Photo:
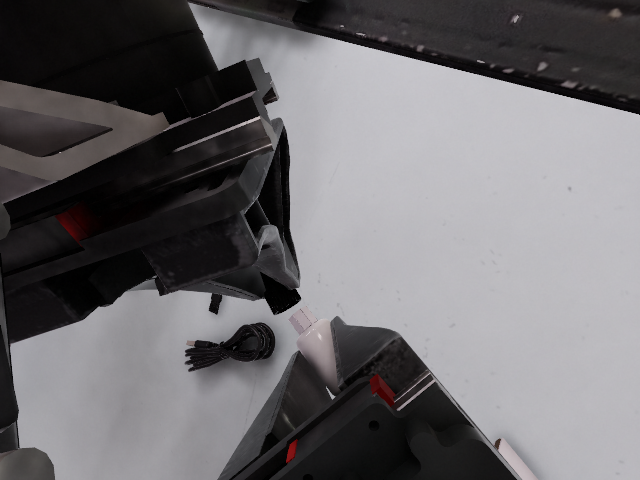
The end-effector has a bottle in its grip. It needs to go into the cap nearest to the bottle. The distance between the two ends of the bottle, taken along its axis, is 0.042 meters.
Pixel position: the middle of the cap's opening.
[288, 307]
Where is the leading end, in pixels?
[297, 313]
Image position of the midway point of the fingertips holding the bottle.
[336, 355]
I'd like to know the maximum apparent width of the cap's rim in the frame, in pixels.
27 px
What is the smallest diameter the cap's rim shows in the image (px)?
3 px
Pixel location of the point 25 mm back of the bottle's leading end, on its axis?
[329, 354]
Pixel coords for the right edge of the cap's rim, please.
[299, 300]
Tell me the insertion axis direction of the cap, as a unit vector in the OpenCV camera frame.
[-0.51, -0.83, 0.24]
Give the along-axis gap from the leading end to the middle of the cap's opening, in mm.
5.1 mm
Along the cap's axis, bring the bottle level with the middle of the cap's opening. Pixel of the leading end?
[292, 304]
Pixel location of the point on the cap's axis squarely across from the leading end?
[293, 316]
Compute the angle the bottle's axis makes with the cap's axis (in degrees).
9°
